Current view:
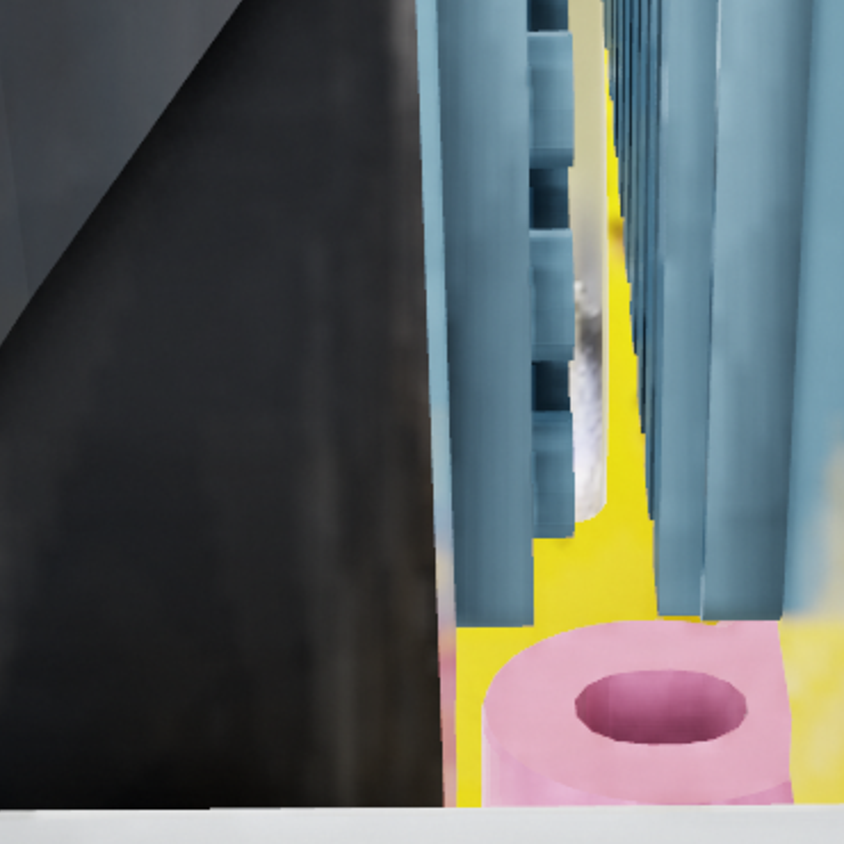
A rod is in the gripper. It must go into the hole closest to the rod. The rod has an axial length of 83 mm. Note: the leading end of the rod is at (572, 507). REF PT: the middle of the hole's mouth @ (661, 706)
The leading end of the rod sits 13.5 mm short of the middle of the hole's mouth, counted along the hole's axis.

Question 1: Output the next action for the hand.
Swing the rod's back end 7° away from the camera, pivoting on its leading end. Shift the rod 5 mm right and 3 mm away from the camera. Then slide it straight in.
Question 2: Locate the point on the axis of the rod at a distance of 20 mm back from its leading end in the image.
(576, 151)
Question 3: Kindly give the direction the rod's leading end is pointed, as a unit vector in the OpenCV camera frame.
[0.04, 0.84, 0.54]
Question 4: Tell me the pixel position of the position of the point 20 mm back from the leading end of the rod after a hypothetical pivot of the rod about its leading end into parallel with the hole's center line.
(576, 129)
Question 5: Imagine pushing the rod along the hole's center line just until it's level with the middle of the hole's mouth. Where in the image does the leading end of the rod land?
(569, 736)
